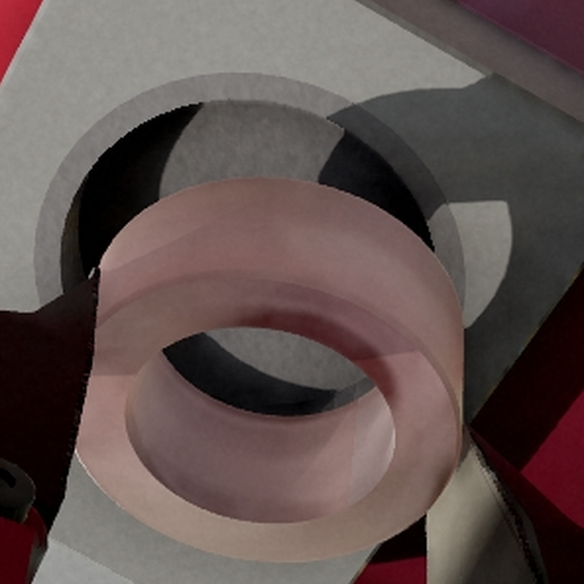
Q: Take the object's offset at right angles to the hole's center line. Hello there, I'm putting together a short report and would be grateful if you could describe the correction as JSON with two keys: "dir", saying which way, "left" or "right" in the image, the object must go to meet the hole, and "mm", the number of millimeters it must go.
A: {"dir": "left", "mm": 4.7}
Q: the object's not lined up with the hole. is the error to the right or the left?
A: to the right
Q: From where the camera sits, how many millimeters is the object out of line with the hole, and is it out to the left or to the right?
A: 4.7 mm, to the right
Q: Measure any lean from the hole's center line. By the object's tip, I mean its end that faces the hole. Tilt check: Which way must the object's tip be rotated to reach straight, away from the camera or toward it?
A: The tip must be rotated 14° away from the camera.
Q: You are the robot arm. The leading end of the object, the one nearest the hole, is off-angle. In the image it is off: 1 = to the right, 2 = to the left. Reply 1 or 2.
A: 2
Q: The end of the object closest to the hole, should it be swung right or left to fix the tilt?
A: It should be swung right.
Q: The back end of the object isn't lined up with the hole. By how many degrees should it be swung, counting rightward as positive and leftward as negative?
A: -3°
